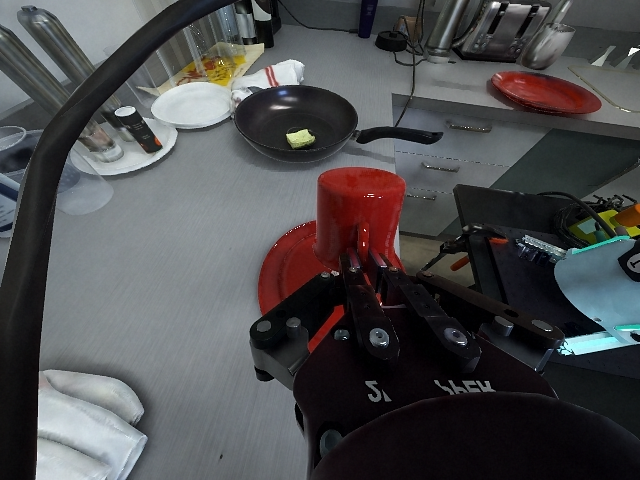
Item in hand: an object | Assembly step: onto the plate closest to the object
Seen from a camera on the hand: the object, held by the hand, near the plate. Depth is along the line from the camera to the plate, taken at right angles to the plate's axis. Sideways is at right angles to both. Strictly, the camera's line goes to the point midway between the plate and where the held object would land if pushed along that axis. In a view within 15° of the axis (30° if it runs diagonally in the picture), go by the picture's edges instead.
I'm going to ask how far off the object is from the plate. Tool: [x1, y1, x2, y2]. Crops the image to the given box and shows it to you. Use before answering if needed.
[200, 130, 450, 380]
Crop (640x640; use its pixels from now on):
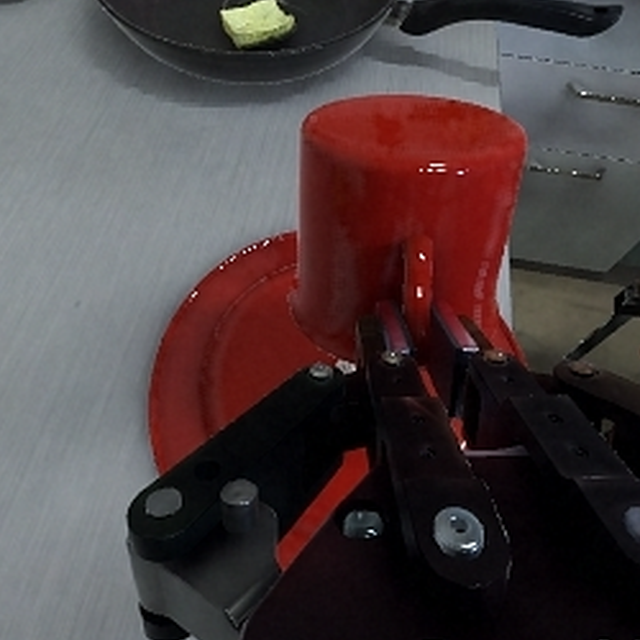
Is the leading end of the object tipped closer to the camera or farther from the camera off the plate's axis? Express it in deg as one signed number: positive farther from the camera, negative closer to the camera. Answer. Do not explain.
-22.8
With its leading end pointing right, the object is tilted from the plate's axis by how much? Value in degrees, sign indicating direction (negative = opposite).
11.2
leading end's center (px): [390, 302]
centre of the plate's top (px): [347, 373]
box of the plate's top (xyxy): [235, 278, 457, 494]
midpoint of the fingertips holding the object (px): [407, 328]
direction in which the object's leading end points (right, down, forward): [0.00, 0.82, 0.57]
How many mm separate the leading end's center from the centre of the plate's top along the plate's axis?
Can't tell exactly from this far: probably 93 to 127 mm. A closer look would settle it.
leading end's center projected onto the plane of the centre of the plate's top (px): [359, 379]
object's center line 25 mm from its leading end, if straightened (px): [401, 273]
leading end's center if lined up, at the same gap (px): [373, 294]
